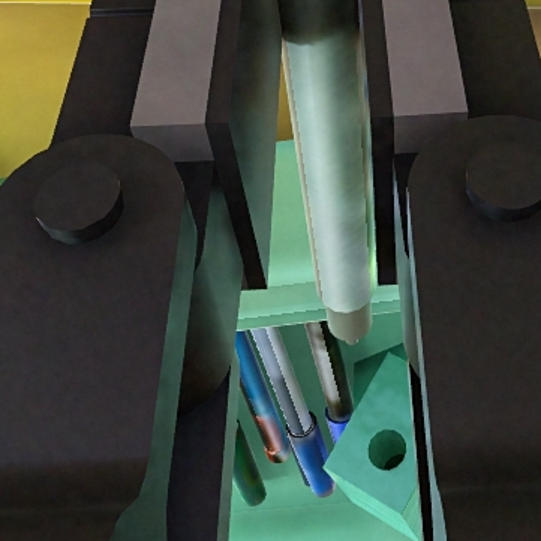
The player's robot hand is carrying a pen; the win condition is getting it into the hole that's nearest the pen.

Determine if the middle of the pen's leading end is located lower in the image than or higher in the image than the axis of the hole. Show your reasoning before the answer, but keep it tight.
Leading end at (352, 341), hole at (387, 449)
Gap along the axis ≈ 86.8 mm
Pushed straight in, it lands at (408, 457)
Its miss has a component of 9.1 px toward the bottom of the picture
Scale that way ≈ 4.05 px/mm
Offset = 9.1 / 4.05 = 2.2 mm
Answer: lower

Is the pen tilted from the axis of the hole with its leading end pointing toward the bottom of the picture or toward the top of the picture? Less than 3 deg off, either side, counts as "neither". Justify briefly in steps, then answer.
Leading end at (352, 341)
50 mm back along its center line: (334, 165)
If it were straight, that would be at (286, 209)
The difference has a component of 43.0 px toward the top of the picture
At about 6.6 px/mm, that's 43.0 / 6.6 = 6.5 mm
Its tail end leans asin(6.5 / 50) = 7° that way, so its leading end points toward the bottom of the picture
Answer: down

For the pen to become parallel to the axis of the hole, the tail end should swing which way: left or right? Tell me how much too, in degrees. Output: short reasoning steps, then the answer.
Leading end at (352, 341)
50 mm back along its center line: (334, 165)
If it were straight, that would be at (286, 209)
The difference has a component of 44.3 px right
At about 7.41 px/mm, that's 44.3 / 7.41 = 6.0 mm
Its tail end leans asin(6.0 / 50) = 7° that way, so its leading end points left
Answer: 7 deg left
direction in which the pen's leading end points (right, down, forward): [0.02, 0.68, 0.73]
